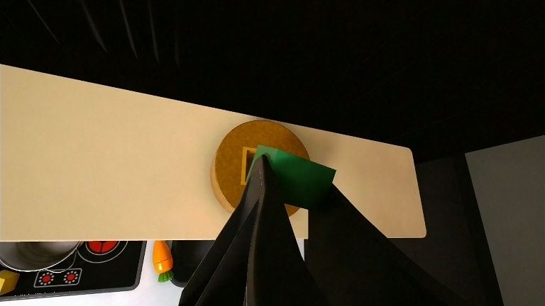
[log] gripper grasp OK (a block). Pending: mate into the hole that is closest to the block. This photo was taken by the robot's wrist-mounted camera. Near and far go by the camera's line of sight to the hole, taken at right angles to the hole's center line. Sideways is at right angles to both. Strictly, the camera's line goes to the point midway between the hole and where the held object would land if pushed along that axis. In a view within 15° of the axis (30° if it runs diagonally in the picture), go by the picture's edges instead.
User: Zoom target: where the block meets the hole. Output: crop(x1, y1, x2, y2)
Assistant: crop(190, 120, 330, 260)
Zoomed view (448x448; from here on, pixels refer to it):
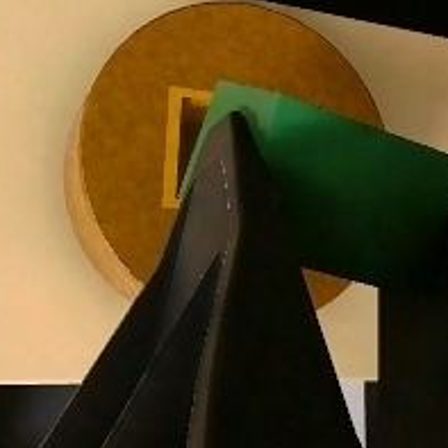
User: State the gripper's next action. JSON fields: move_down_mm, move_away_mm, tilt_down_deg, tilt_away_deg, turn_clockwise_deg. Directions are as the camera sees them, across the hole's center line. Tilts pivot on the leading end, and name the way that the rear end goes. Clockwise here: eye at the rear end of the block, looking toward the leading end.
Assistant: {"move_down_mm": -5.0, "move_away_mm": 10.6, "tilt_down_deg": -18, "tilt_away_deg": 13, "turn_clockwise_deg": -11}
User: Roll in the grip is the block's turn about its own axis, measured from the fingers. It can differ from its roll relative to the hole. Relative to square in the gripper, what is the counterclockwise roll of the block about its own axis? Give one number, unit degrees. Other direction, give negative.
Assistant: -1
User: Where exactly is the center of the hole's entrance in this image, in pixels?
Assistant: [249, 154]
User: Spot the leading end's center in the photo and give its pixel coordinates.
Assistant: [277, 163]
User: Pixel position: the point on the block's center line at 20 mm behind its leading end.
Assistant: [314, 181]
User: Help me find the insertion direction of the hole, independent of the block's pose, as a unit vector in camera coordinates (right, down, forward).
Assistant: [-0.38, 0.27, 0.88]
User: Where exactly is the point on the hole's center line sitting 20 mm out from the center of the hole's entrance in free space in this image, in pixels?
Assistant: [279, 137]
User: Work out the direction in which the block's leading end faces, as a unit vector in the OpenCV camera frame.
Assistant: [-0.33, -0.10, 0.94]
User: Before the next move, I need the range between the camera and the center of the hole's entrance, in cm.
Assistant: 18.6 cm
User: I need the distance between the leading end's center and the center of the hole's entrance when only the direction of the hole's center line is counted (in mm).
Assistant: 34
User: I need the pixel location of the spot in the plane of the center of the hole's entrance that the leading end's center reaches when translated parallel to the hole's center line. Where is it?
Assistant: [226, 188]
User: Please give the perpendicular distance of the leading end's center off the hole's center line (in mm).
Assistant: 12
